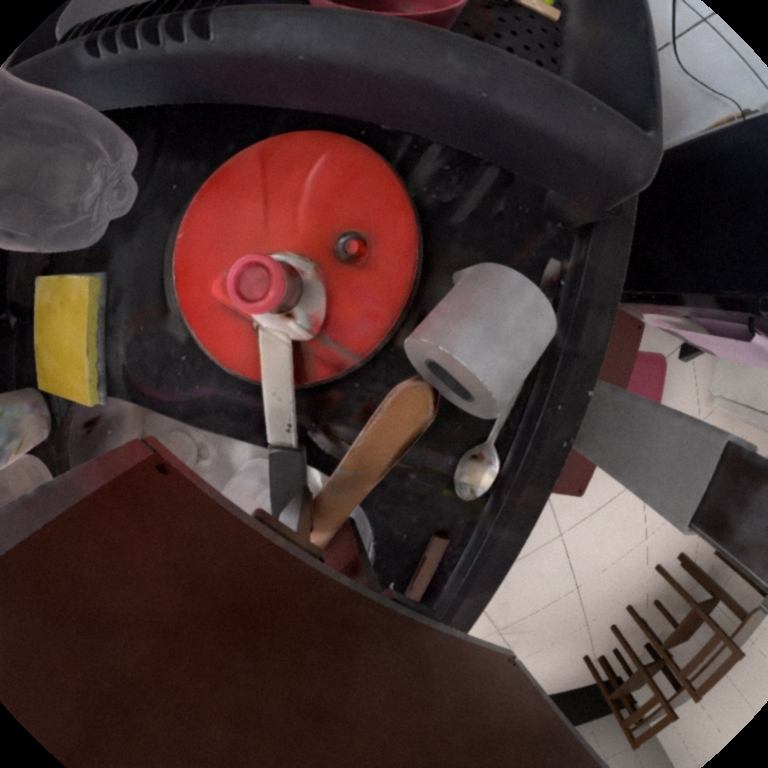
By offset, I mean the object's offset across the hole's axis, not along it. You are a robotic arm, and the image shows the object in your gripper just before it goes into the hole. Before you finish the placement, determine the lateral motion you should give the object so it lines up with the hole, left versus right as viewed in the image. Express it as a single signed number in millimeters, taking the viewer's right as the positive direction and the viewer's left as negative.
+7 mm

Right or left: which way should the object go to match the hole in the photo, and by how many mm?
Right, 7 mm

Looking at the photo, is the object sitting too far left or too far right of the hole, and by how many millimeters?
Too far left, 7 mm

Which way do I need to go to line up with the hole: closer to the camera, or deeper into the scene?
Closer to the camera.

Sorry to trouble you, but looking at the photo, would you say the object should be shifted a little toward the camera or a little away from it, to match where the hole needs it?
toward

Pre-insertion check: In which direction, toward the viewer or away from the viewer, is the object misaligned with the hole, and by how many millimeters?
Away from the viewer, 11 mm

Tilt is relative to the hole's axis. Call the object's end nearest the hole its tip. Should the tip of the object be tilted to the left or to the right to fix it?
The tip should be tilted to the right.
